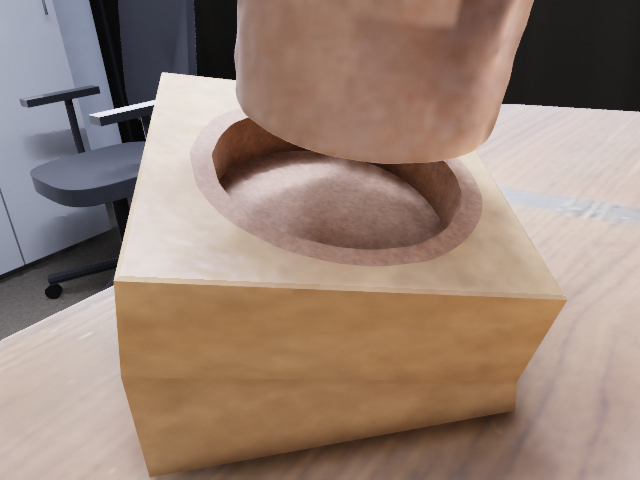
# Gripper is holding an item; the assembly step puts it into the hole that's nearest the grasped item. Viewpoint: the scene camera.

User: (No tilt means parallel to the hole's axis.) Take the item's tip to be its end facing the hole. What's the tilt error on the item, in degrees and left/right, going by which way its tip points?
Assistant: 4° right
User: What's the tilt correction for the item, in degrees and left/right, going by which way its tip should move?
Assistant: 4° left
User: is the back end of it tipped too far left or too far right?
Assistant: left
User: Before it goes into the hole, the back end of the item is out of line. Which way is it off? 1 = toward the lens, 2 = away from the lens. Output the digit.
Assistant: 2
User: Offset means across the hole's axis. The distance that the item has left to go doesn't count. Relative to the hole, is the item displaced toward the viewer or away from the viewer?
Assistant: Away from the viewer
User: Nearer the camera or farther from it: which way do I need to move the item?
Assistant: Nearer the camera.
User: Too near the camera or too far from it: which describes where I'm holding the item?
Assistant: Too far from it.
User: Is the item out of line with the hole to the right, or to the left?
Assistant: right
